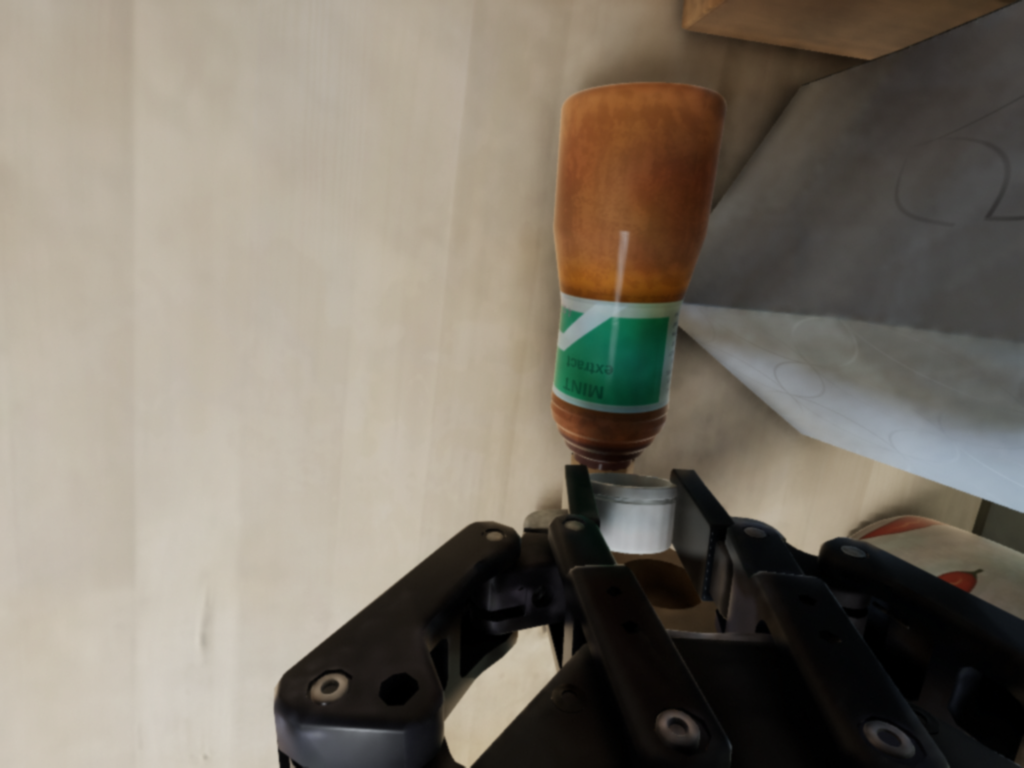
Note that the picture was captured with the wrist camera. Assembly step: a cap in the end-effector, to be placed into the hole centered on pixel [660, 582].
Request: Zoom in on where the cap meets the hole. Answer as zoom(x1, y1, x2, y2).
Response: zoom(410, 380, 720, 690)
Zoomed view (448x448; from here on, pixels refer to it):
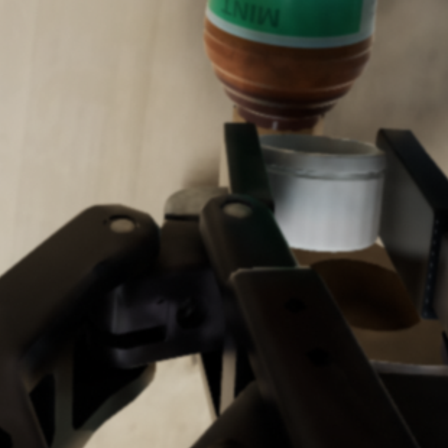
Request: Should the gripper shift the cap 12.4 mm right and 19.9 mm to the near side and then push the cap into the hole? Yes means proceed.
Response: No. That move goes the wrong way. Tilt the cap's rear end 4° right and 13° to the near side, pivoting on its leading end. Shift the cap 12.4 mm right and 19.9 mm to the far side. Then push it straight in.
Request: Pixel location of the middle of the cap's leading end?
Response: (310, 235)
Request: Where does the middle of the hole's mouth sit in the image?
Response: (361, 292)
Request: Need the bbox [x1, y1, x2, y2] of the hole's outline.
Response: [298, 258, 427, 331]
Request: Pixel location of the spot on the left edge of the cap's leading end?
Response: (246, 227)
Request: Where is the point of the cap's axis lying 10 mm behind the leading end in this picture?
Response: (312, 188)
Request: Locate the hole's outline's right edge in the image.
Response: (427, 305)
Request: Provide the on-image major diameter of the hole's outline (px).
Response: 132 px
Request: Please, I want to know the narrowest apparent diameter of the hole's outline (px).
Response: 66 px
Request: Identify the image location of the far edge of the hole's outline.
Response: (362, 260)
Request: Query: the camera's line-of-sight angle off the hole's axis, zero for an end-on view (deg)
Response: 59°
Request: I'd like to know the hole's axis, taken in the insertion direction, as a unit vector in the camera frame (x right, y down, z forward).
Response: [-0.05, 0.98, 0.20]
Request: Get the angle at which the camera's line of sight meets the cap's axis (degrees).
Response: 76°
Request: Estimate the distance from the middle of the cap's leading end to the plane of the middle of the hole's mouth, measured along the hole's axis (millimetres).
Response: 22.7 mm
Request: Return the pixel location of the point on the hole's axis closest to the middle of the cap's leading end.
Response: (371, 205)
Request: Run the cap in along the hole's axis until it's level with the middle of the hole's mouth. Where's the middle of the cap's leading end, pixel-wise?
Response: (301, 328)
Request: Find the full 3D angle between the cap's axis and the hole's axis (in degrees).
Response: 13°
